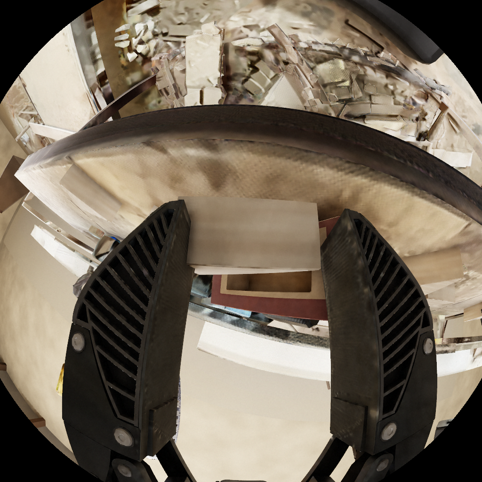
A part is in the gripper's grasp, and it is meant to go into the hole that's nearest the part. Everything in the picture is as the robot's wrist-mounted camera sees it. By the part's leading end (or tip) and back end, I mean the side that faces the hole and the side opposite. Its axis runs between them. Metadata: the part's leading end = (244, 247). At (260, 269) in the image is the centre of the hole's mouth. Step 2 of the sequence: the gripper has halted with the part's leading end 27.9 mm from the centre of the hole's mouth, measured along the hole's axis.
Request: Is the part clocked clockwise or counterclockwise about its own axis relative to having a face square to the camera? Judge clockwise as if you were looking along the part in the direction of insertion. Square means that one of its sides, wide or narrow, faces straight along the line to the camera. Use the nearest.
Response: Counterclockwise

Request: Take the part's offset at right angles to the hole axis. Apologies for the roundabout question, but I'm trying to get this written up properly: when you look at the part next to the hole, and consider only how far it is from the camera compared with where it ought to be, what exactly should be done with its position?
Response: Move it farther from the camera

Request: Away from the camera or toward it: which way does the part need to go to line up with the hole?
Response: away

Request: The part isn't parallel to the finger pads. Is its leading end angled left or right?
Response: Right

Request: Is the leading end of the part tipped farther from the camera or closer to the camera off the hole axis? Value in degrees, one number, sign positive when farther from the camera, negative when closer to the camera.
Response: 9.4

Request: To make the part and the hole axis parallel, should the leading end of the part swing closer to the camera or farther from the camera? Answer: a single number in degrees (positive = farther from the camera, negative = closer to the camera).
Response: -9.4
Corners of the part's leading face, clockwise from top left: (202, 234), (316, 203), (320, 270), (199, 274)
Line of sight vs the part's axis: 45.2°
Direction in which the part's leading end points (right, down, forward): [0.70, 0.21, 0.69]
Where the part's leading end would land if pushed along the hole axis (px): (285, 257)
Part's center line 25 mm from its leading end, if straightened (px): (193, 234)
